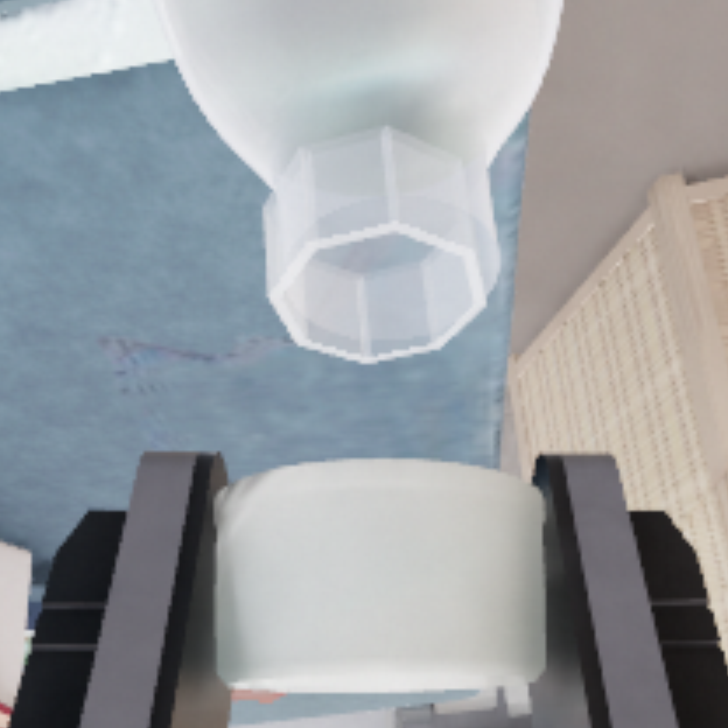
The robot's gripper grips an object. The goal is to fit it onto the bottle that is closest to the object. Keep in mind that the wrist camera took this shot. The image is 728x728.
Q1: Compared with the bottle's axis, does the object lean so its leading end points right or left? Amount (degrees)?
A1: right, 4.6°

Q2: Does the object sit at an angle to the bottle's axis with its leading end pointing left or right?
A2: right

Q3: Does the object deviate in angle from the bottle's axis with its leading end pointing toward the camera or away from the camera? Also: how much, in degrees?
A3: toward, 9.3°

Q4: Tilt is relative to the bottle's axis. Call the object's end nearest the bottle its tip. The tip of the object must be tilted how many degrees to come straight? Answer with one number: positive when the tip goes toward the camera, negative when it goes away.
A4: -9.3°

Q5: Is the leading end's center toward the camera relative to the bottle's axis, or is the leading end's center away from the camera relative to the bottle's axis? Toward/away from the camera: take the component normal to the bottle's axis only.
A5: toward

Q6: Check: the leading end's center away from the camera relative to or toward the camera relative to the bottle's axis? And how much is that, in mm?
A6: toward, 9.3 mm

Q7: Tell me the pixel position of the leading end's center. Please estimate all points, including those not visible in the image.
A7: (380, 509)

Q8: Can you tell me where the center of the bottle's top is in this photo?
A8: (380, 300)

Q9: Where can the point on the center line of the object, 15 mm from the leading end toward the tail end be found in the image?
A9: (382, 663)

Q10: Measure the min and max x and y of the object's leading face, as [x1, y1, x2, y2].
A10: [214, 458, 543, 543]

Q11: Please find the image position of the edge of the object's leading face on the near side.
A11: (370, 458)

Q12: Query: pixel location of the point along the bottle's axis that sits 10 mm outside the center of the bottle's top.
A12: (387, 372)

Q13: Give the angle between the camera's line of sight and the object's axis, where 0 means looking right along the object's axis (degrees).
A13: 75.4°

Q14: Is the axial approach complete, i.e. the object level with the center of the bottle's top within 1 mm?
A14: no

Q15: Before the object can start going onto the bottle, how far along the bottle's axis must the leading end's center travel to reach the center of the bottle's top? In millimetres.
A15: 31.2 mm

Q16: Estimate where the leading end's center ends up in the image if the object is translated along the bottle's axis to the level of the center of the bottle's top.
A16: (356, 248)

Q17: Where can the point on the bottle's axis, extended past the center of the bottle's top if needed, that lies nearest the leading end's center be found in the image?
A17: (405, 542)

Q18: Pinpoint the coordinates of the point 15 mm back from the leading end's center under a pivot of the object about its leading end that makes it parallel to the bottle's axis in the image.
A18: (394, 658)

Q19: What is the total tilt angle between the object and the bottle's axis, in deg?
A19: 10.4°
